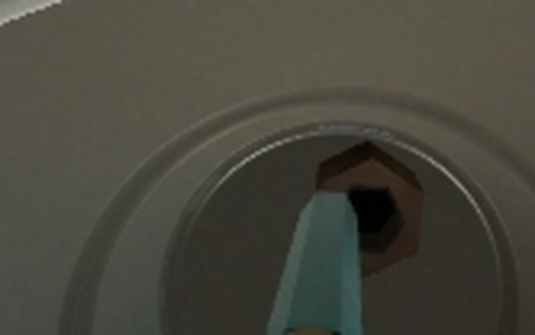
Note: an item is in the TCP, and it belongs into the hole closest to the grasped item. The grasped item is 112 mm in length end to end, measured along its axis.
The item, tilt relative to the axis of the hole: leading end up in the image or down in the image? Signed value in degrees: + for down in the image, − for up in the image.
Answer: -1

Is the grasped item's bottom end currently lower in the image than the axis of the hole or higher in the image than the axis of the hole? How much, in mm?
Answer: higher, 3.4 mm

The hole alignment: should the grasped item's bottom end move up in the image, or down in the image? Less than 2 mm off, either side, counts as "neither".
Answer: down

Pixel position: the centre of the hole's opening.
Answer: [367, 219]

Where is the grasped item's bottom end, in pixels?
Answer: [329, 216]

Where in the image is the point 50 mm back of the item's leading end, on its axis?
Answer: [326, 290]

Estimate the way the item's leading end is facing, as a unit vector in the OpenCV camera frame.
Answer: [-0.03, -0.16, 0.99]

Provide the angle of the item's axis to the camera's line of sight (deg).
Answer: 8 degrees

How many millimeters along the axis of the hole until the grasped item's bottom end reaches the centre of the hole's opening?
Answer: Hard to tell from nearly end-on: about 16 to 39 mm. A side view would help.

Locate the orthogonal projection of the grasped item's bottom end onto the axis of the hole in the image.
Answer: [371, 243]

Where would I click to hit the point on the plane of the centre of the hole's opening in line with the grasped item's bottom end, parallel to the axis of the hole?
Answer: [329, 195]
